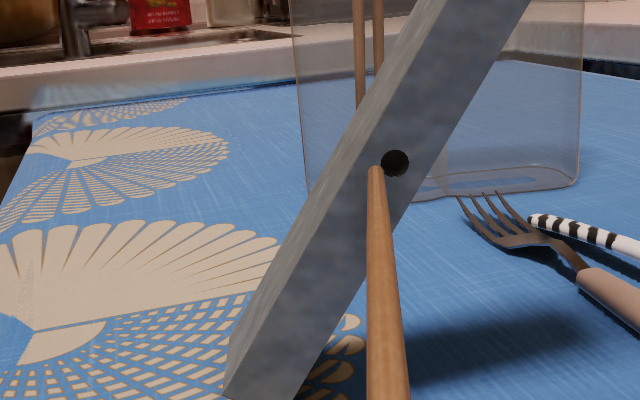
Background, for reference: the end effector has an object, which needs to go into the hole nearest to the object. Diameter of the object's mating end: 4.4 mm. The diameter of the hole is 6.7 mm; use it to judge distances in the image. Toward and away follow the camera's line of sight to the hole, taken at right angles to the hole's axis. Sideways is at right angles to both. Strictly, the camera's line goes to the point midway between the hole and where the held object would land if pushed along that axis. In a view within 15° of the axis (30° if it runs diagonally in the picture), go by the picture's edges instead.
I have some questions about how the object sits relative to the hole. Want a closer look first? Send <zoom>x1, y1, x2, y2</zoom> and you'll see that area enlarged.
<zoom>300, 130, 420, 250</zoom>
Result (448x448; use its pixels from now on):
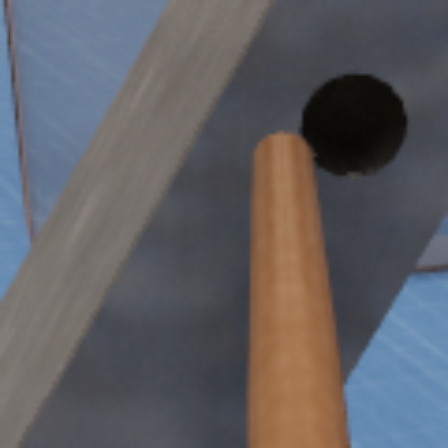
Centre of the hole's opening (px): (353, 126)
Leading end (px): (282, 154)
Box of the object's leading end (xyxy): [251, 126, 312, 182]
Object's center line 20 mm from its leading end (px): (289, 289)
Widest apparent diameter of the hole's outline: 108 px
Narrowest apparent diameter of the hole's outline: 101 px
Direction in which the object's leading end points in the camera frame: [0.05, -0.40, 0.91]
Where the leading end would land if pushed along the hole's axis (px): (272, 136)
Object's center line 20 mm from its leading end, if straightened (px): (330, 246)
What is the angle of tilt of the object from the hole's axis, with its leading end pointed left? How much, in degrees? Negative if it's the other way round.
-9
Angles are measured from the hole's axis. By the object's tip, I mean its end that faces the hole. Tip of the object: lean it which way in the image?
Left
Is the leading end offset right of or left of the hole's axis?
Left
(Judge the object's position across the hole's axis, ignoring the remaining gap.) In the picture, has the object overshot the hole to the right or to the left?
It has overshot to the left.
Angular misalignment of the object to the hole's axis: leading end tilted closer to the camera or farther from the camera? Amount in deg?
3 degrees closer
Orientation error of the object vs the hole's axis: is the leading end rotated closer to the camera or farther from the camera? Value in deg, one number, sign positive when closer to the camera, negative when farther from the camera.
3
